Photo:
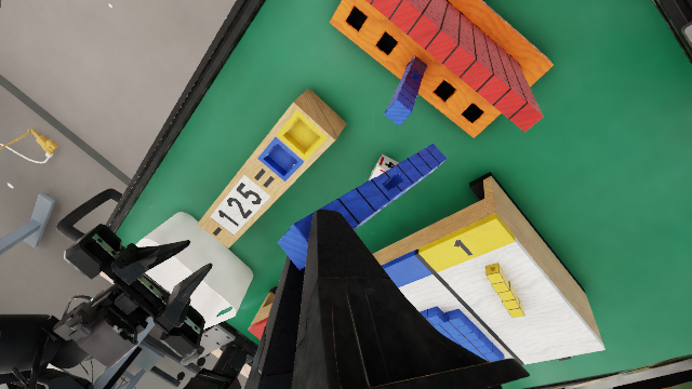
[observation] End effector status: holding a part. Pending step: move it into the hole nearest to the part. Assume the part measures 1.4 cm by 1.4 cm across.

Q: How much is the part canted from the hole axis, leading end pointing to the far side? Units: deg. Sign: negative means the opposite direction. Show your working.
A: Leading end at (433, 157)
50 mm back along its center line: (401, 178)
If it were straight, that would be at (426, 199)
The difference has a component of 14.3 px to the near side
At about 1.46 px/mm, that's 14.3 / 1.46 = 9.8 mm
Its back end leans asin(9.8 / 50) = 11° that way, so its leading end points to the far side
Answer: 11
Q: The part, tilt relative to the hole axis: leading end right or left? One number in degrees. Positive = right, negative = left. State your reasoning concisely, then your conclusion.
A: Leading end at (433, 157)
50 mm back along its center line: (401, 178)
If it were straight, that would be at (426, 199)
The difference has a component of 27.9 px left
At about 1.8 px/mm, that's 27.9 / 1.8 = 15.5 mm
Its back end leans asin(15.5 / 50) = 18° that way, so its leading end points right
Answer: 18
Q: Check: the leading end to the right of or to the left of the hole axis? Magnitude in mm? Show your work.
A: Leading end at (433, 157), hole at (444, 91)
Gap along the axis ≈ 132.7 mm
Pushed straight in, it lands at (442, 93)
Its miss has a component of 1.9 px left
Scale that way ≈ 1.05 px/mm
Offset = 1.9 / 1.05 = 1.8 mm
Answer: left, 1.8 mm
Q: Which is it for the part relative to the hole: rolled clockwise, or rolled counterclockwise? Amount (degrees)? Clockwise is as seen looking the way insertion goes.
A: clockwise, 1°
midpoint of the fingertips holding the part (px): (312, 223)
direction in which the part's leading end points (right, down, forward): [0.55, -0.32, 0.77]
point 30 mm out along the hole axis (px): (443, 101)
